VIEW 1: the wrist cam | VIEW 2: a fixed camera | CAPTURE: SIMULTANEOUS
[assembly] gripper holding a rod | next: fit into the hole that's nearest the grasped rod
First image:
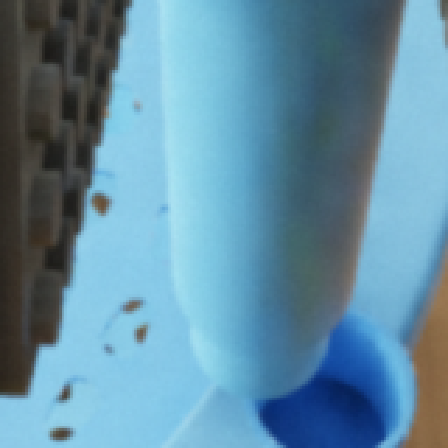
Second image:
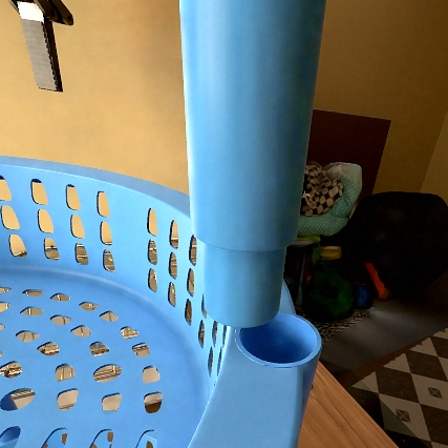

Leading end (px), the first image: (259, 332)
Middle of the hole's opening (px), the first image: (329, 385)
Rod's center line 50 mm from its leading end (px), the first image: (273, 133)
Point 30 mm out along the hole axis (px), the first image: (342, 300)
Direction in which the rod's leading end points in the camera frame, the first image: [-0.03, 0.65, 0.76]
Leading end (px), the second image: (242, 307)
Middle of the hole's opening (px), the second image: (278, 335)
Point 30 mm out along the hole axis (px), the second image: (294, 224)
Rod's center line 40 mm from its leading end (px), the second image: (250, 109)
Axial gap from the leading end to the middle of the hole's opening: 9.4 mm
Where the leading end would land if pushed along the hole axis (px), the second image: (240, 337)
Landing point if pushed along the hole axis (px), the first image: (259, 357)

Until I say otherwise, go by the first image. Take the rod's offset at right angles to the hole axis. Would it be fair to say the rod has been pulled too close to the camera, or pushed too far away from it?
pushed

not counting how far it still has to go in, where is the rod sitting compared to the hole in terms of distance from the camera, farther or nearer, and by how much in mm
farther, 2.5 mm

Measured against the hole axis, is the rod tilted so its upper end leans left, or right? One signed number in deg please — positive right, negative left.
0

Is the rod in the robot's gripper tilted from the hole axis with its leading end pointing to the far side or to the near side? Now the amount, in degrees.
Near side, 3°

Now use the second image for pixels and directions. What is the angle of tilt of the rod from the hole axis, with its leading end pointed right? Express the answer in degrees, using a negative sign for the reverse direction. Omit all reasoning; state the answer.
1
